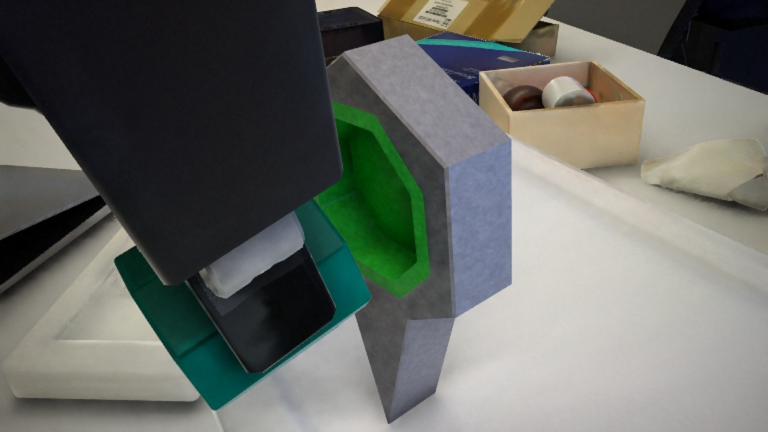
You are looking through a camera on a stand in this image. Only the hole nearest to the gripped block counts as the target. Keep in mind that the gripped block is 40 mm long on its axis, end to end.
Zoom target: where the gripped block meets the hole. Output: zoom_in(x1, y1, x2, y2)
zoom_in(50, 0, 460, 410)
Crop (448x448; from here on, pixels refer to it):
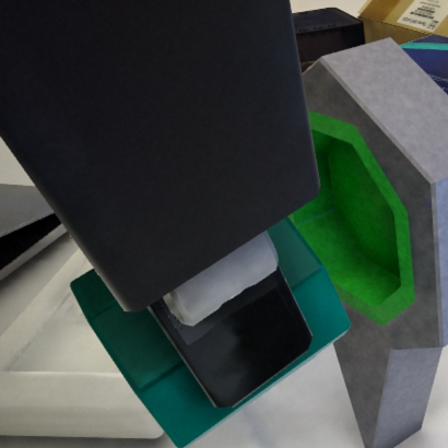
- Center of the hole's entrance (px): (339, 221)
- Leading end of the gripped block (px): (294, 259)
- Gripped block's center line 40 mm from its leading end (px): (128, 370)
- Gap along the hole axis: 11.8 mm
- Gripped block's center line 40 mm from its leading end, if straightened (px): (114, 340)
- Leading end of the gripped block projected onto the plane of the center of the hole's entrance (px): (338, 239)
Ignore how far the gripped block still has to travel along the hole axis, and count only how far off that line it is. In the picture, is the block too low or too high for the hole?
It's too low in the picture.
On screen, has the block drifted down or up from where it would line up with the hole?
Down
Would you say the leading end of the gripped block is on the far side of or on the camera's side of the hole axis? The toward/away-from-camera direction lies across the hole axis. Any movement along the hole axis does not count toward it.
Far side
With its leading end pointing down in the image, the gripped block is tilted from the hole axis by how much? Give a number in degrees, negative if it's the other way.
-10
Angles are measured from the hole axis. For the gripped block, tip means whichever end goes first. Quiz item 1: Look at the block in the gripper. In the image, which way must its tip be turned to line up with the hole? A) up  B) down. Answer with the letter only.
B
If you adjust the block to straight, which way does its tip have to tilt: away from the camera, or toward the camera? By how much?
Away from the camera, 12 degrees
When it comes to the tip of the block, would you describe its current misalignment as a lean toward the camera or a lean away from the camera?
Toward
